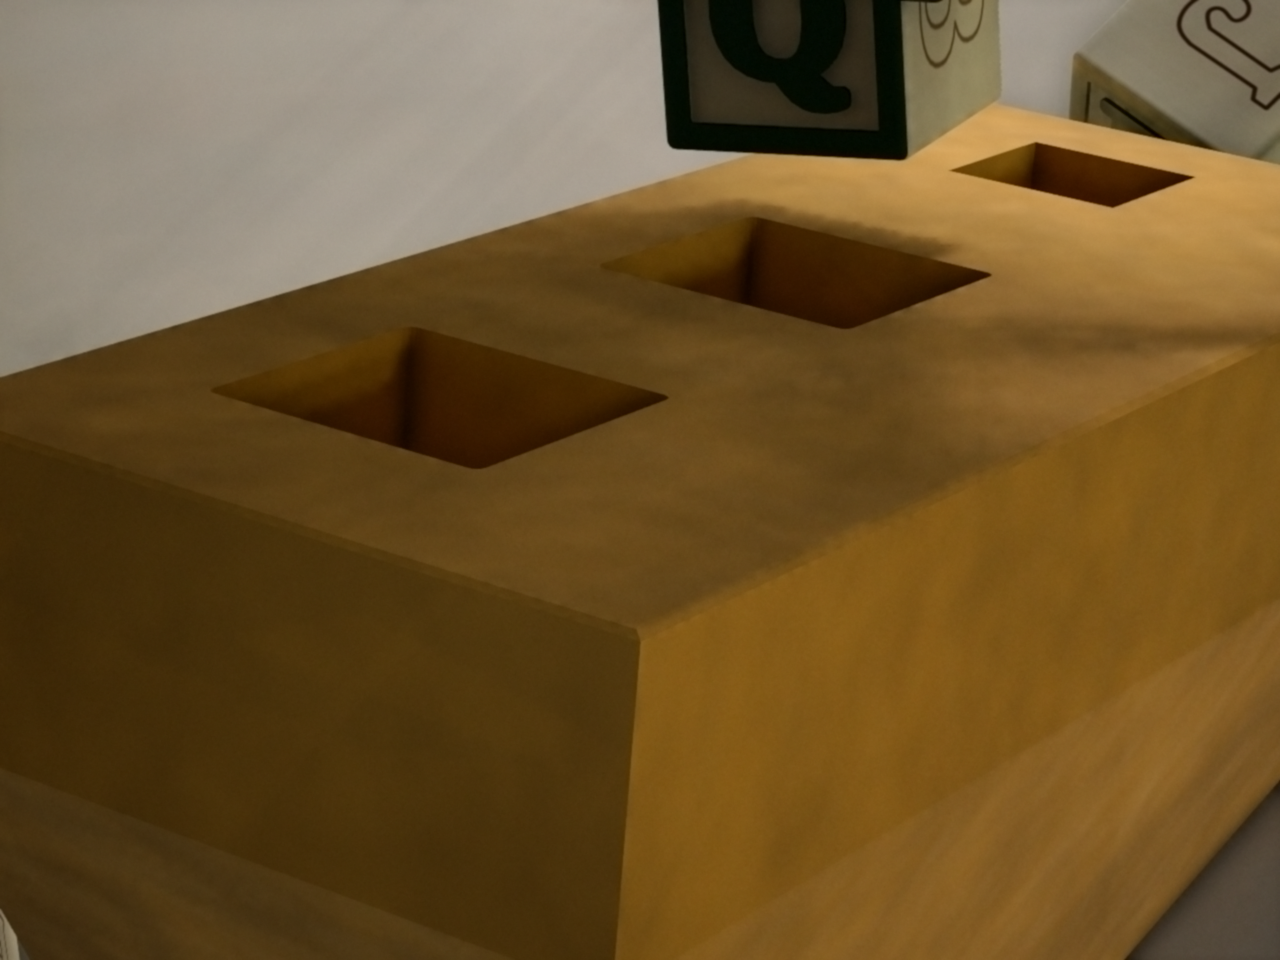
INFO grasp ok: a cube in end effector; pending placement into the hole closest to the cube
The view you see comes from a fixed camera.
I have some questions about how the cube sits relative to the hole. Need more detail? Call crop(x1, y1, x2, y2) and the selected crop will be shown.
crop(420, 0, 1130, 710)
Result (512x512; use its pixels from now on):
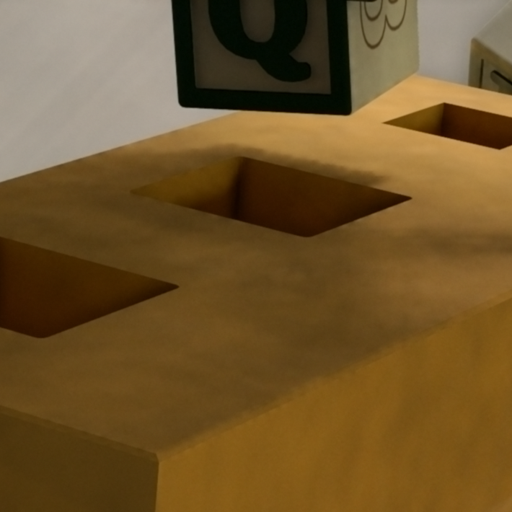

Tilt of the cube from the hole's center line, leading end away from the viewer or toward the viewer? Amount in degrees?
away, 1°

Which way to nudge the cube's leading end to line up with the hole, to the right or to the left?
left

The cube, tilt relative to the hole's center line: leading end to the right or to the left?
right

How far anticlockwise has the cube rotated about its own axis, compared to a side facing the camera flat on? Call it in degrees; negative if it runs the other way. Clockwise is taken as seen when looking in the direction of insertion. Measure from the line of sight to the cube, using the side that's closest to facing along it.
-24

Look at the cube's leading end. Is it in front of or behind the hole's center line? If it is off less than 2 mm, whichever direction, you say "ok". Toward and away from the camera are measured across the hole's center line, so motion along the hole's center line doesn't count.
behind

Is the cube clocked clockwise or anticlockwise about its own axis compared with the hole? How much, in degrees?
anticlockwise, 8°
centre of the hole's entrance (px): [271, 194]
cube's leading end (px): [300, 90]
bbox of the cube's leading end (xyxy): [176, 64, 421, 118]
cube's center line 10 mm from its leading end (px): [297, 29]
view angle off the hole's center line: 75°
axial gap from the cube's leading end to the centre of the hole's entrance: 14 mm
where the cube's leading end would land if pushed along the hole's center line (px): [293, 171]
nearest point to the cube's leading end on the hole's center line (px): [279, 110]
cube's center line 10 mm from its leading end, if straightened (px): [306, 29]
